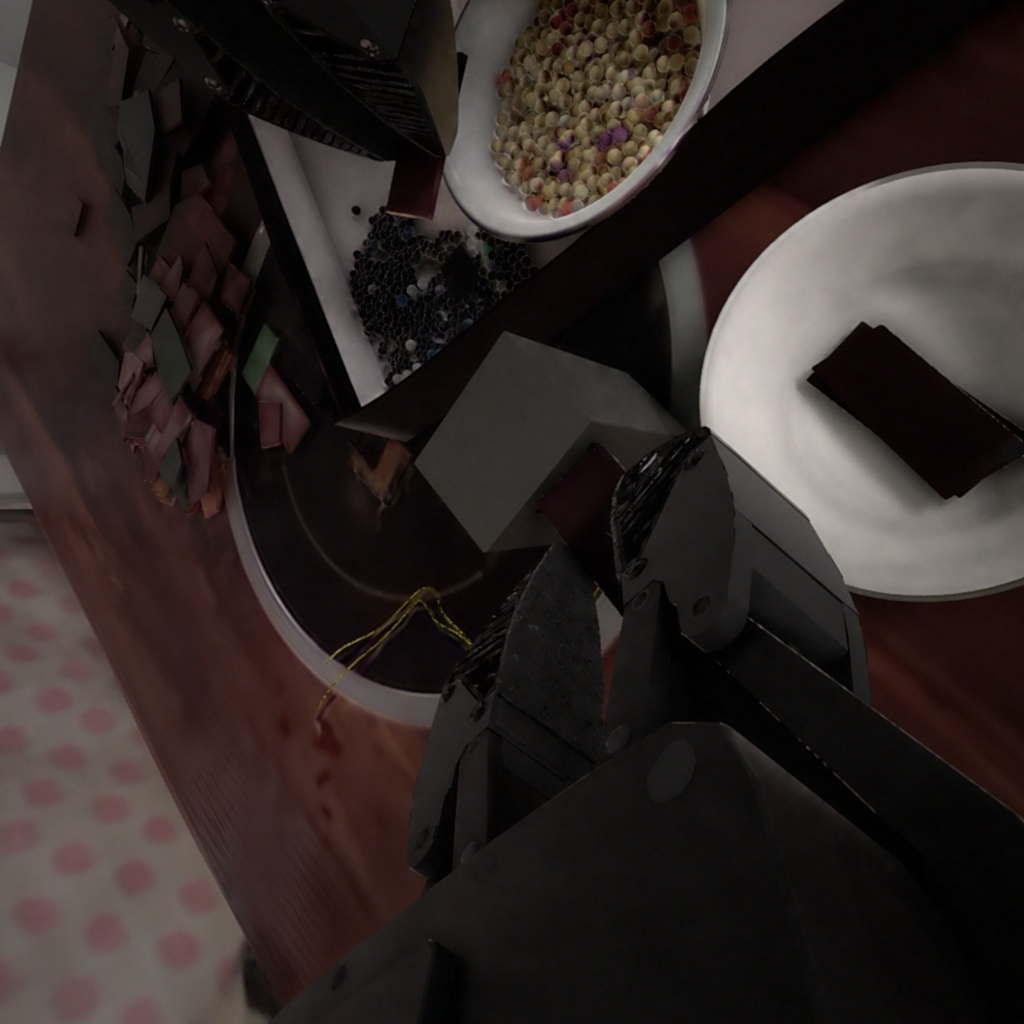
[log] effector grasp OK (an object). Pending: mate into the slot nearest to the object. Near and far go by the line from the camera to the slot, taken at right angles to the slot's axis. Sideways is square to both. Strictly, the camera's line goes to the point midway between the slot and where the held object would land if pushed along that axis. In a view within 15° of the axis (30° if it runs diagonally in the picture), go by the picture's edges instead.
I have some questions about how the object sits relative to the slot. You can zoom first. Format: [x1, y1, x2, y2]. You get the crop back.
[480, 380, 640, 540]
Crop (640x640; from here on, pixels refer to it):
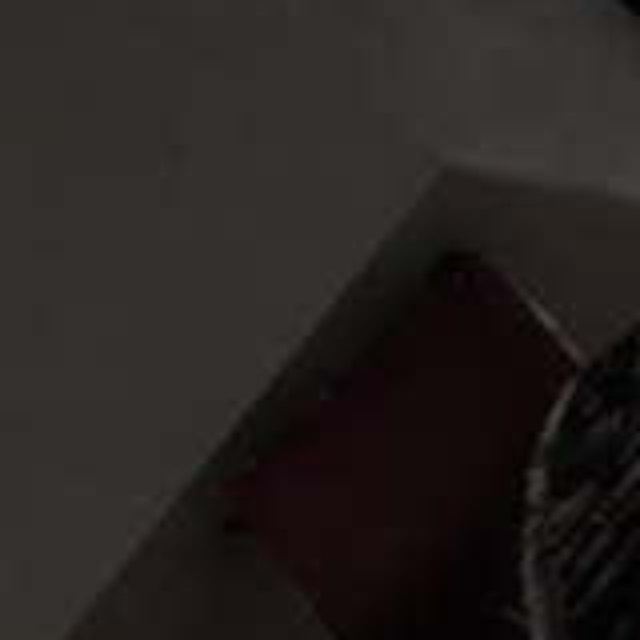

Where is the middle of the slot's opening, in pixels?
(344, 396)

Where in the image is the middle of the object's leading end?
(355, 374)

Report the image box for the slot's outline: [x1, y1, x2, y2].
[213, 248, 481, 533]

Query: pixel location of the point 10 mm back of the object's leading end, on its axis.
(434, 474)

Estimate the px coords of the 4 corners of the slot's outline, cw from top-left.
(446, 248), (481, 253), (251, 532), (213, 533)

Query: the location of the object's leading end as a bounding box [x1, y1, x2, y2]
[218, 248, 494, 496]

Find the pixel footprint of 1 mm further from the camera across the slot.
5.2

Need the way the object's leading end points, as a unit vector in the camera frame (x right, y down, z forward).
[-0.52, -0.73, 0.45]

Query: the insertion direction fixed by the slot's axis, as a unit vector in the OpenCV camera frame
[-0.59, -0.70, 0.40]

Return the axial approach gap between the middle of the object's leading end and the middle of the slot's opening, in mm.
1.7

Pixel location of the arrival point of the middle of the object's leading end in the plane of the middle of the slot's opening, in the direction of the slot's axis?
(340, 358)

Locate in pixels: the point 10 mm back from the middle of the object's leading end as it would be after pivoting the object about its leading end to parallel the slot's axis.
(443, 471)

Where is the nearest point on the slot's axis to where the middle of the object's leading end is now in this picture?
(359, 412)

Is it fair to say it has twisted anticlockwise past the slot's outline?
No

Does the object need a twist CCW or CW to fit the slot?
It needs a 14° twist CCW.

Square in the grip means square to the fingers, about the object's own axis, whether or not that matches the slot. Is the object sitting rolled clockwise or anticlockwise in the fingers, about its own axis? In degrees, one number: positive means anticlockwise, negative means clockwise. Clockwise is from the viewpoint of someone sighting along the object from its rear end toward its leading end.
-11

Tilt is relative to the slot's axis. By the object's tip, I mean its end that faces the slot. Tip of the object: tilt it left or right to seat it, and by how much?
Left by 3°

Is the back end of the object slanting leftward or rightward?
It slants leftward.

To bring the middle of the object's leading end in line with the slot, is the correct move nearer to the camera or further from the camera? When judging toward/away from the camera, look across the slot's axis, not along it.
further

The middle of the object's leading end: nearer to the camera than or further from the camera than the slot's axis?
nearer

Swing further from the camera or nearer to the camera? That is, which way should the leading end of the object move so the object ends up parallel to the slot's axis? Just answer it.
nearer

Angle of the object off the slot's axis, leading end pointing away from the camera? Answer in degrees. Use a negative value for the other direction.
4
